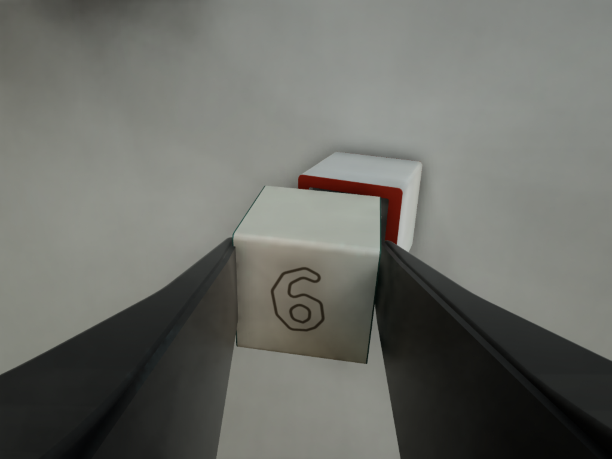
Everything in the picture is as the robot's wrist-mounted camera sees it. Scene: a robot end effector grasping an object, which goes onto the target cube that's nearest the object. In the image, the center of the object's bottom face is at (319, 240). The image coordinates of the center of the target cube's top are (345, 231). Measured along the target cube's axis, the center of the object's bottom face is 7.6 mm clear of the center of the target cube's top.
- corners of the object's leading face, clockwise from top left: (265, 184), (381, 194), (369, 292), (265, 280)
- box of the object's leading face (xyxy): [265, 184, 381, 292]
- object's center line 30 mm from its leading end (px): (302, 303)
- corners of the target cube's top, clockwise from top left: (297, 173), (403, 188), (392, 288), (295, 267)
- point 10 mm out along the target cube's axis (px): (333, 244)
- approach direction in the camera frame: [0.38, -0.35, 0.85]
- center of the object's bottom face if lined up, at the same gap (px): (336, 241)
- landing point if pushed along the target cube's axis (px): (329, 230)
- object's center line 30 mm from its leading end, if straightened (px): (270, 292)
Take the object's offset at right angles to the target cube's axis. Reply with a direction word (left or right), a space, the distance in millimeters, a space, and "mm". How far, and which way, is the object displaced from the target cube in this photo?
left 4.8 mm
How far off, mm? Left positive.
4.8 mm
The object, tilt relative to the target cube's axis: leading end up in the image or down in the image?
up
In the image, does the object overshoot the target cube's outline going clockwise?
Yes.
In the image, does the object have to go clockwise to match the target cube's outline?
No.
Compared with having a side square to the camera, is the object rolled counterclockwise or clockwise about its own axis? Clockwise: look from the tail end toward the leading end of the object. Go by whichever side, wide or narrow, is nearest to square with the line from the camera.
counterclockwise
